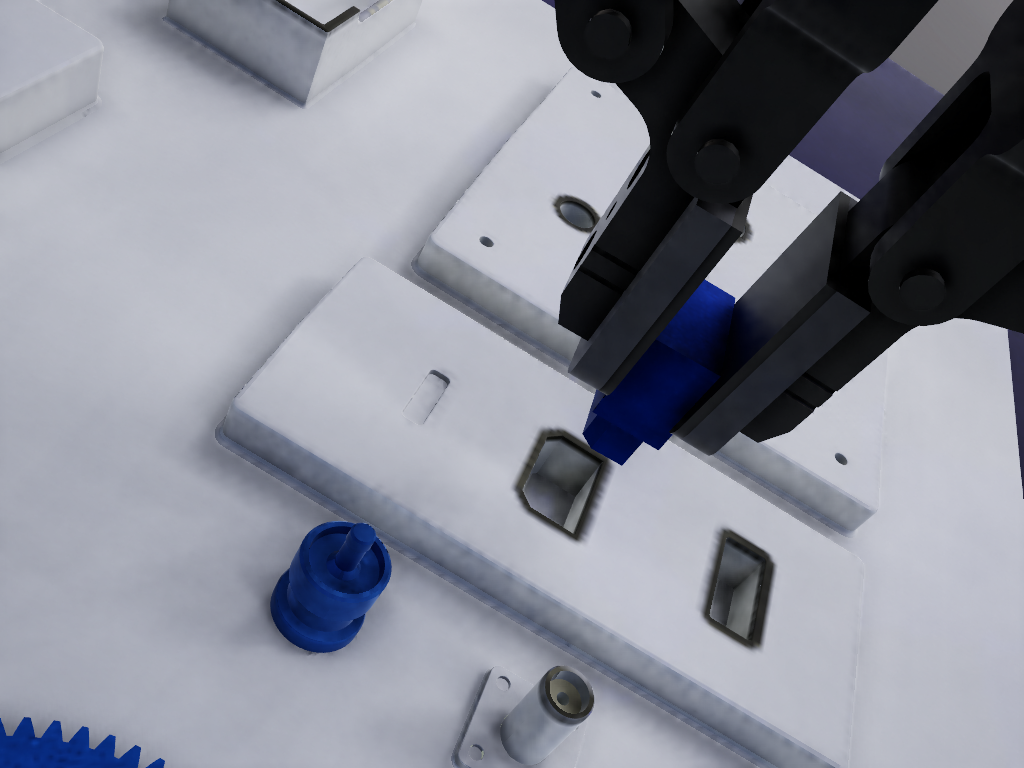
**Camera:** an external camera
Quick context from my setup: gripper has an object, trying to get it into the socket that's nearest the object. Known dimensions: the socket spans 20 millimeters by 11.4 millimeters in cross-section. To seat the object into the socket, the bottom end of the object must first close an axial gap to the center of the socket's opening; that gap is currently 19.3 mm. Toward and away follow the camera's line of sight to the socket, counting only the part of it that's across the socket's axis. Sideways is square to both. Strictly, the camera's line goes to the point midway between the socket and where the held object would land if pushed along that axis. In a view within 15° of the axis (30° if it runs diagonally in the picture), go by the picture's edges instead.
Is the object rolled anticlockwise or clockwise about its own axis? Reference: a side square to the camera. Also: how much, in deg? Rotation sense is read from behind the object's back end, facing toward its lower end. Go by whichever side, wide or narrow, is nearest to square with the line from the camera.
15° anticlockwise
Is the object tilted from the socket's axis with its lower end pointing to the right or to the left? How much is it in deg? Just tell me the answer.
1° left
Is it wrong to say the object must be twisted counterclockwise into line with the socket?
Yes
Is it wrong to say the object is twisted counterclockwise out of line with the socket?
No
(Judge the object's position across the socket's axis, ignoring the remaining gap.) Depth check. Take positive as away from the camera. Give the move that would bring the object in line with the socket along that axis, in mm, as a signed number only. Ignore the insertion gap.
+2.5
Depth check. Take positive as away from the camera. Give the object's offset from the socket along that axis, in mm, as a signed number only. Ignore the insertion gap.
-2.5
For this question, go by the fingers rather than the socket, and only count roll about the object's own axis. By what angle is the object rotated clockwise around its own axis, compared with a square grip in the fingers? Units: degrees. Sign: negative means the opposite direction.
-1
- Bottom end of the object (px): (610, 421)
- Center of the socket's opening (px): (562, 479)
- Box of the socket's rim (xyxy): [523, 436, 602, 533]
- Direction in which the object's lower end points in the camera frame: [-0.42, 0.63, 0.65]
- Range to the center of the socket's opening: 18.2 cm
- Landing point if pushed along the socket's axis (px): (558, 488)
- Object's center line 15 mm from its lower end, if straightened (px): (656, 361)
